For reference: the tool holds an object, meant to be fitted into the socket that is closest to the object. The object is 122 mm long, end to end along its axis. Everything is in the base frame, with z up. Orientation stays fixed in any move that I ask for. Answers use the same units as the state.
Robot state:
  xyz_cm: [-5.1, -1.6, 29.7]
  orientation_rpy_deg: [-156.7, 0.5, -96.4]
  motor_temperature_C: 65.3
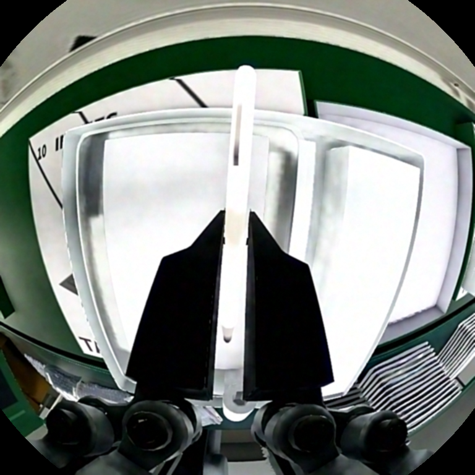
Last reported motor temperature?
65.3 C

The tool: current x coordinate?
-5.1 cm
